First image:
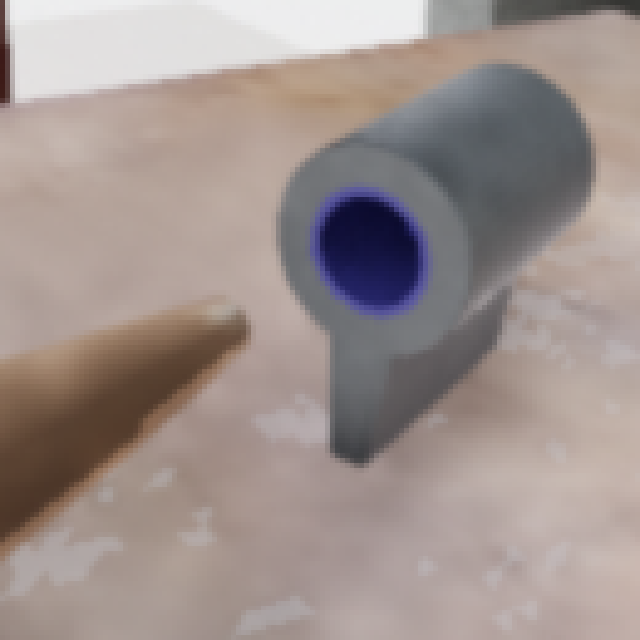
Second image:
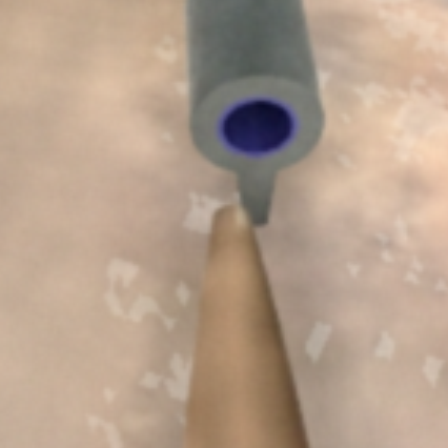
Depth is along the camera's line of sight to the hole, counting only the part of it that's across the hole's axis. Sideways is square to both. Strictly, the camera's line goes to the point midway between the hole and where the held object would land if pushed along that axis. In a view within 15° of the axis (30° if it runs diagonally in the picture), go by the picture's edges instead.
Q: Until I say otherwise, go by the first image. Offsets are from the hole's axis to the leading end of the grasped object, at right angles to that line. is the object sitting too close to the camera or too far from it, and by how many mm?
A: too far from the camera, 6 mm

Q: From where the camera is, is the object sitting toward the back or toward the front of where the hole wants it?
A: back

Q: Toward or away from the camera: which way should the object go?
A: Toward the camera

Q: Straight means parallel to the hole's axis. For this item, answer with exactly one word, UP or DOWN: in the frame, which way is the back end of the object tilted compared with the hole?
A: UP

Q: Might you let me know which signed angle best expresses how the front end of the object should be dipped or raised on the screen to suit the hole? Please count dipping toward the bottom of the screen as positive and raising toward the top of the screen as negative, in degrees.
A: -2°
